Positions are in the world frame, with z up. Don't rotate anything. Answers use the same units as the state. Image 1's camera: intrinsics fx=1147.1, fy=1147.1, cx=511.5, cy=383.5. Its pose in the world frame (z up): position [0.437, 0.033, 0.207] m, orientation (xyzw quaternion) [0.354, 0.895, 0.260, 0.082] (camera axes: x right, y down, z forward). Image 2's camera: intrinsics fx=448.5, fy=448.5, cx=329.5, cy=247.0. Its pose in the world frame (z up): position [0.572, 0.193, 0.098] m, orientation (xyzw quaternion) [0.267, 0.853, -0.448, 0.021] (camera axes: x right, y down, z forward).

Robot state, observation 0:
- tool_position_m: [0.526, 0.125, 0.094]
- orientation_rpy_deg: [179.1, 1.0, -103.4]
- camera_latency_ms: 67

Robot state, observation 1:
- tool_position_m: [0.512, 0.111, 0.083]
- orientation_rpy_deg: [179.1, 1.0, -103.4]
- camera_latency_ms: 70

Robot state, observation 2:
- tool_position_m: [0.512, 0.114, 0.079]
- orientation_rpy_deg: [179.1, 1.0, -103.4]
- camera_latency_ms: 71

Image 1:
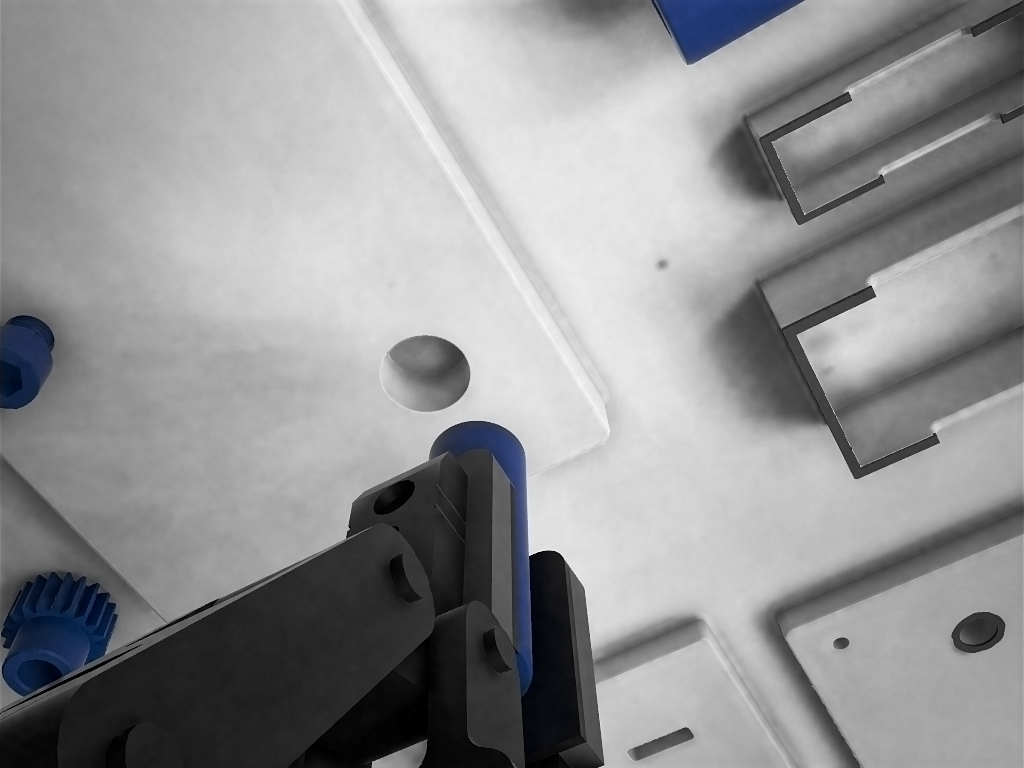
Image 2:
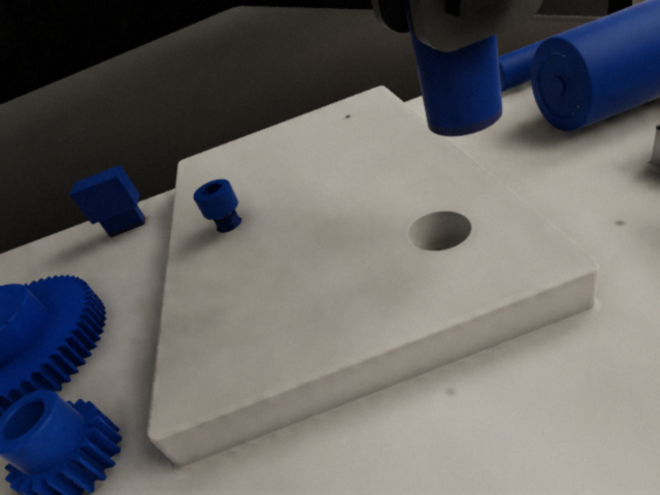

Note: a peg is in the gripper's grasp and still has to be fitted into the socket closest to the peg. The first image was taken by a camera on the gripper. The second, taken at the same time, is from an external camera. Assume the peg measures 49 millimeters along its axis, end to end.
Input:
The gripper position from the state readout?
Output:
[0.512, 0.114, 0.079]
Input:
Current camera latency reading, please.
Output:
71 ms
